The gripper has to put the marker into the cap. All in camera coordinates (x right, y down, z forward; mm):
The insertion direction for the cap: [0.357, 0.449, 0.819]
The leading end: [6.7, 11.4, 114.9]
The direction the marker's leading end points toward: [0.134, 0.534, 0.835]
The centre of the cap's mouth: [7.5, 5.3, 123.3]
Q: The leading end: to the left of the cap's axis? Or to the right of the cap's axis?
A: right
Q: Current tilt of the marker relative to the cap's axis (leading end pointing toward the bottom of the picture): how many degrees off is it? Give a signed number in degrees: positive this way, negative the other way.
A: 4
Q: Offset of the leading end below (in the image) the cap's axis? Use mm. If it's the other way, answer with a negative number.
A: 9.3
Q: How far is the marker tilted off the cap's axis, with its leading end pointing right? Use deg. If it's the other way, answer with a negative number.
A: -13
